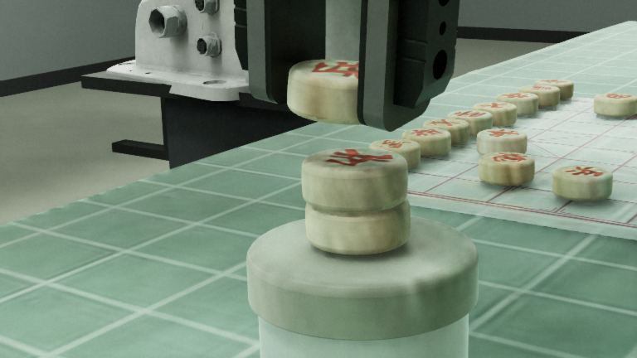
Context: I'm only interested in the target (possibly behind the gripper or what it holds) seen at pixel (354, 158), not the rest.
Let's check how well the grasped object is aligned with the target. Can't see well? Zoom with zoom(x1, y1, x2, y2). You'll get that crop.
zoom(240, 0, 500, 260)
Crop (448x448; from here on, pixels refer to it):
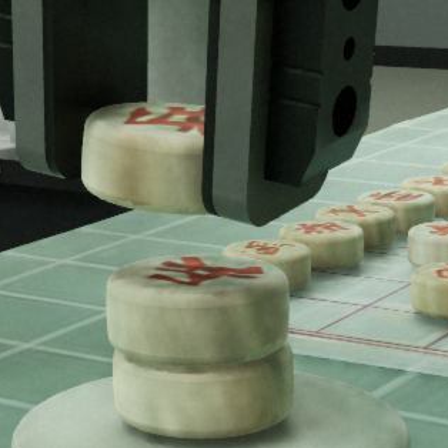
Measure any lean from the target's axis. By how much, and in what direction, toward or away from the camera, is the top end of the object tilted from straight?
4° toward the camera
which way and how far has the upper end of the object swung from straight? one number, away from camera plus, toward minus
-4°
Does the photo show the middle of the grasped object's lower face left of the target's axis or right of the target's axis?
left
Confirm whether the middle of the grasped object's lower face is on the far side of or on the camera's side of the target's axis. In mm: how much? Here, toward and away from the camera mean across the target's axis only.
far side, 0.1 mm
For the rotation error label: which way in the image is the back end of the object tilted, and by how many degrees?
Right, 6°
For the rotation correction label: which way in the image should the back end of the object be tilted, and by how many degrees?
Left, 6°
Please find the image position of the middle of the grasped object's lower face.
(172, 192)
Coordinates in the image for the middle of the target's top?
(197, 272)
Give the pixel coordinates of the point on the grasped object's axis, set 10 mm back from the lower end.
(178, 120)
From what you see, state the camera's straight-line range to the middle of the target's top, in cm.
23.3 cm
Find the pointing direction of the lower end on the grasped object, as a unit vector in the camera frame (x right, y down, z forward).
[-0.07, 0.94, 0.32]
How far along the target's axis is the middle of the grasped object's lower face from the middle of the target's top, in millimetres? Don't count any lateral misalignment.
11.3 mm
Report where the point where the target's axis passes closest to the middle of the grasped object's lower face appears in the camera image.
(195, 192)
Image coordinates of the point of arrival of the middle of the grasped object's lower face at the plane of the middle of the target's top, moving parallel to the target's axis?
(174, 273)
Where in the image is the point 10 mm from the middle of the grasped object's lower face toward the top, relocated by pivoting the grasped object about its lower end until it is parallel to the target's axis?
(171, 119)
